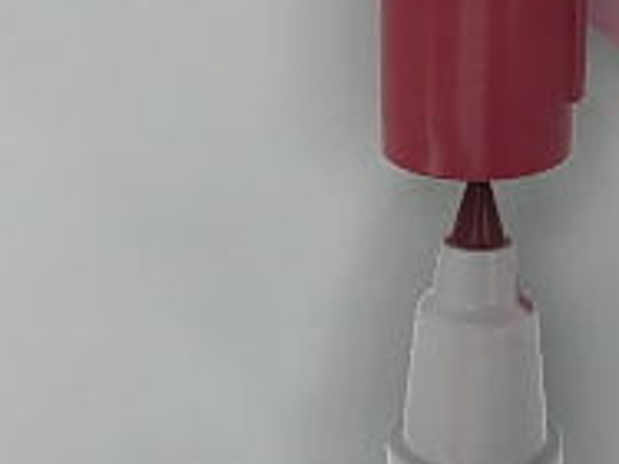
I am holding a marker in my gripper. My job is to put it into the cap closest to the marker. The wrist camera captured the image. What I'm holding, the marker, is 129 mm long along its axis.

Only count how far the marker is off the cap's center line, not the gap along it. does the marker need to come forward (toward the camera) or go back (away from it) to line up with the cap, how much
forward, 2 mm

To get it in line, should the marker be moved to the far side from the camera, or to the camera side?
To the camera side, 2 mm.

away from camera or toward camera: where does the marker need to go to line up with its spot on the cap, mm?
toward camera, 2 mm

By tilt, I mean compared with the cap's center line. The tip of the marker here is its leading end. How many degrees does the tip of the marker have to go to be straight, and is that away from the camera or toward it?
6.6°, toward the camera
